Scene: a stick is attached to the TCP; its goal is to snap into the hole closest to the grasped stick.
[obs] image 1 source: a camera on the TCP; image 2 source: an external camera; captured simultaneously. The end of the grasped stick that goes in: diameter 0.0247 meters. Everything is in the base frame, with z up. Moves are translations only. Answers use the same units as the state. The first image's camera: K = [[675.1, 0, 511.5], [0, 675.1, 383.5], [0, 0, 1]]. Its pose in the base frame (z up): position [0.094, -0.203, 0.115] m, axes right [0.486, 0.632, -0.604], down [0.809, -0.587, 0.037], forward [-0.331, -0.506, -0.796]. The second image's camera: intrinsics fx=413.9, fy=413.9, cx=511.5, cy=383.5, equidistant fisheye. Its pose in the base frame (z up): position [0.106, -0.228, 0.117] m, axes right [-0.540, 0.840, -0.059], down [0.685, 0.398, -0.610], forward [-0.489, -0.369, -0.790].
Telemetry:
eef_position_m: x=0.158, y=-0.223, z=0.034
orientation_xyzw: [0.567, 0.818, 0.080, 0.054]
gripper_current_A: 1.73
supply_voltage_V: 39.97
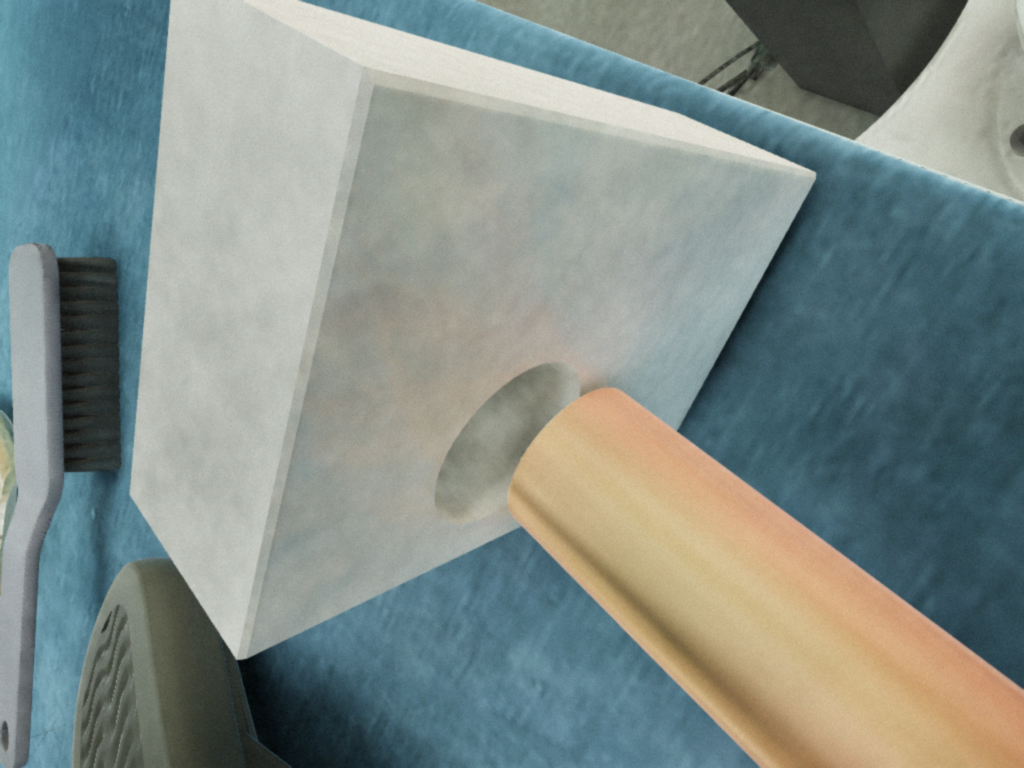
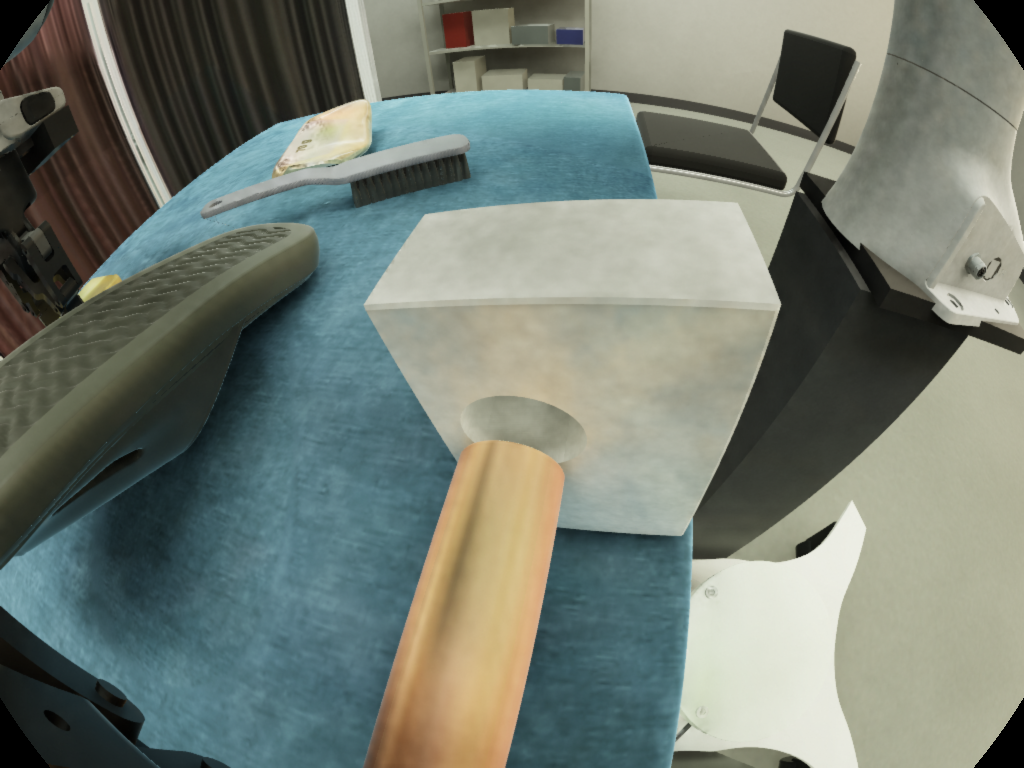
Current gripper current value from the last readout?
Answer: 1.73 A

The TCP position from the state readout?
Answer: x=0.158, y=-0.223, z=0.034

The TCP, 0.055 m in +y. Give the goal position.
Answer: x=0.158, y=-0.168, z=0.034

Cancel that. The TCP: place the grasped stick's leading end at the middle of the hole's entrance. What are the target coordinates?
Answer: x=0.156, y=-0.221, z=0.049
